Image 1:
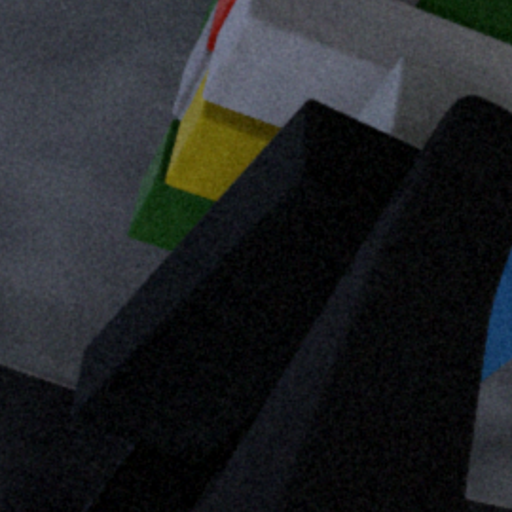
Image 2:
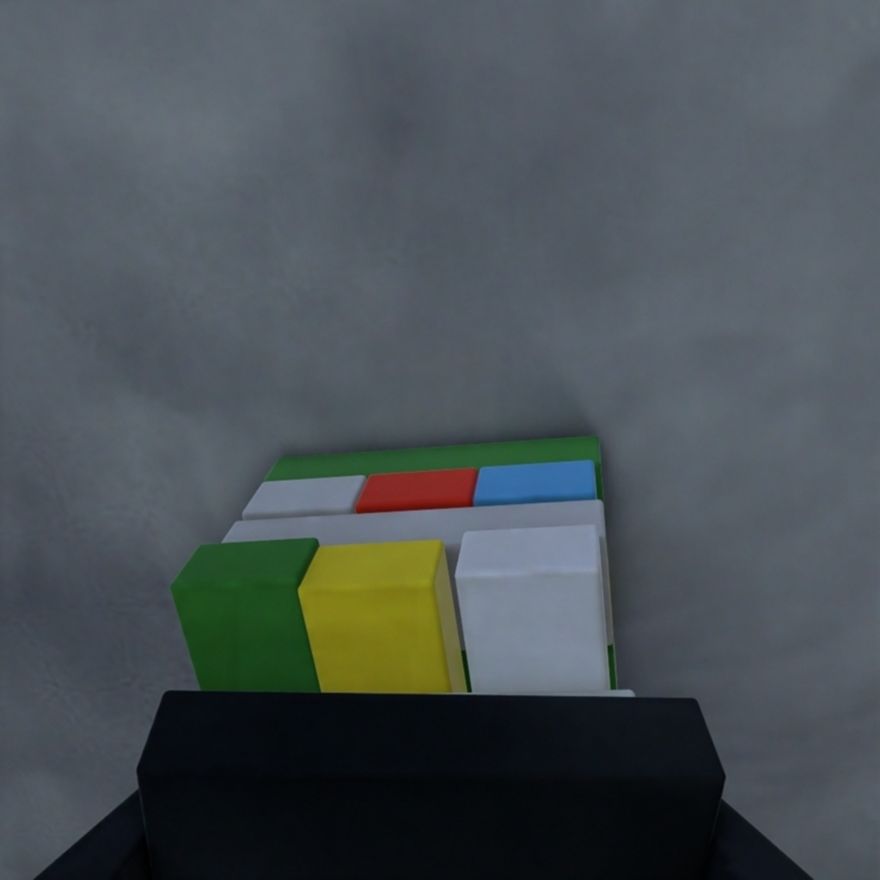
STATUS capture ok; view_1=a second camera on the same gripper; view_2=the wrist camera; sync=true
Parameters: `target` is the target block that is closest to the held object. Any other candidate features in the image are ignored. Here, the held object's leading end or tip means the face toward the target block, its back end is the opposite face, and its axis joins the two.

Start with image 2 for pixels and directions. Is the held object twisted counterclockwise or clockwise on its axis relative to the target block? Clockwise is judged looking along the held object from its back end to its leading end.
clockwise
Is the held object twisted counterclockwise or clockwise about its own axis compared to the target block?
clockwise
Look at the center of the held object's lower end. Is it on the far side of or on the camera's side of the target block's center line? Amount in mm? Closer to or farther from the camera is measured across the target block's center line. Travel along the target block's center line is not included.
2 mm to the camera's side
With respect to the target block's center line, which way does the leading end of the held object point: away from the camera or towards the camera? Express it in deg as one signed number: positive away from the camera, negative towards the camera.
-1
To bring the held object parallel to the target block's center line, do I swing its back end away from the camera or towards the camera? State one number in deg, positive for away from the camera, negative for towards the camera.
-1
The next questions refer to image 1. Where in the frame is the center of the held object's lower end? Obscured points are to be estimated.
x=247, y=264
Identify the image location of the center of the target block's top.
x=240, y=172
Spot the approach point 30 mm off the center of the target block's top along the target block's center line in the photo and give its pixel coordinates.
x=191, y=393
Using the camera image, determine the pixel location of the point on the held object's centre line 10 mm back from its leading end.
x=241, y=341
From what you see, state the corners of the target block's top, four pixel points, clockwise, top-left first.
x=199, y=113, x=326, y=158, x=277, y=225, x=160, y=185
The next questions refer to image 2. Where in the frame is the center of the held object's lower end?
x=430, y=753
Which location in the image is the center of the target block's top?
x=374, y=641
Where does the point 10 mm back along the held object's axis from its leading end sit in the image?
x=431, y=837
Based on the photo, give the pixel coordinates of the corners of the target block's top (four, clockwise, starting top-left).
x=293, y=586, x=435, y=580, x=453, y=693, x=318, y=696
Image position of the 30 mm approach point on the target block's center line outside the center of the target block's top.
x=309, y=844
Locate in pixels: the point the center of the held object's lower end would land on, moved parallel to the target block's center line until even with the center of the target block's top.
x=451, y=645
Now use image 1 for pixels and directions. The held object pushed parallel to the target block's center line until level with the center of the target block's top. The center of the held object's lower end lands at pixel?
x=274, y=136
